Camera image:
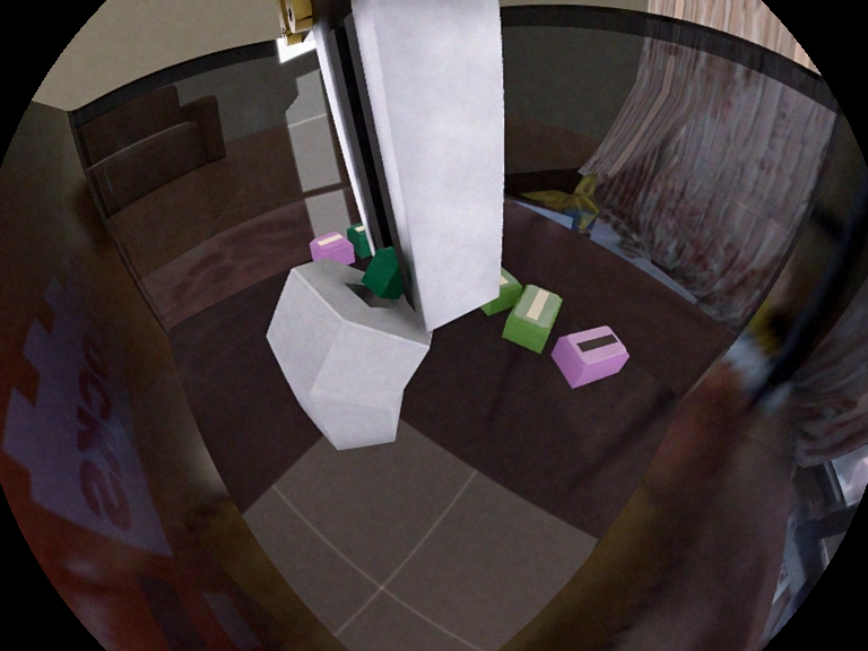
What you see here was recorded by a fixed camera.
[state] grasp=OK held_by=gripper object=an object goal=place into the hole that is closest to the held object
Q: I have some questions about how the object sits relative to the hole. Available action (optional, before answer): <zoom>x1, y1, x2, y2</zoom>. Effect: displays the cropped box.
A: <zoom>300, 210, 420, 330</zoom>
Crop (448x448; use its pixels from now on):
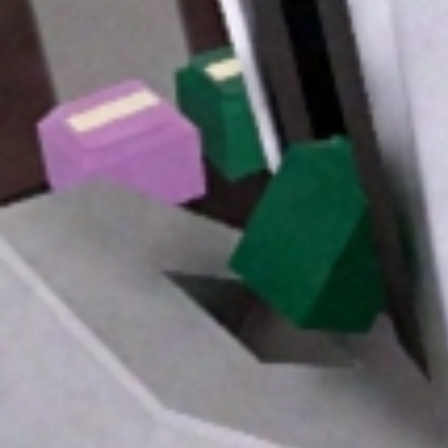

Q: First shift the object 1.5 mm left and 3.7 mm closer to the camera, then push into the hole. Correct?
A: Yes. It's already straight, so go ahead.

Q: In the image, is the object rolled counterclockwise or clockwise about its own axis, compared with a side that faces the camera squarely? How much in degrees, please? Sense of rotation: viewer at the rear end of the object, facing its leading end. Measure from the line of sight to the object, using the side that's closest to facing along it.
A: clockwise, 35.1 degrees

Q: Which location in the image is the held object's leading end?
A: [298, 300]

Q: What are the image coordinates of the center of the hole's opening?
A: [263, 319]

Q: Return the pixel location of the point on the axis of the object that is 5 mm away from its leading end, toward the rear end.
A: [331, 238]

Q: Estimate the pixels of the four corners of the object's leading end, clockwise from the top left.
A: [226, 266], [297, 274], [368, 333], [299, 329]

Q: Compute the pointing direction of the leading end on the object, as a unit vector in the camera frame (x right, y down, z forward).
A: [-0.50, 0.81, 0.30]

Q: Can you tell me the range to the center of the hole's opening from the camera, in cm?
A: 7.9 cm

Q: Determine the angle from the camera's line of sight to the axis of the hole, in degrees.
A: 71.8 degrees

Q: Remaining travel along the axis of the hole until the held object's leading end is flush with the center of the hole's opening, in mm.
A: 1.2 mm

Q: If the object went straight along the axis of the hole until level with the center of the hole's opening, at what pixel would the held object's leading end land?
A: [290, 314]

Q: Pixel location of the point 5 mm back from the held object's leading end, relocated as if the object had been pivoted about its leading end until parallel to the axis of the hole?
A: [331, 237]
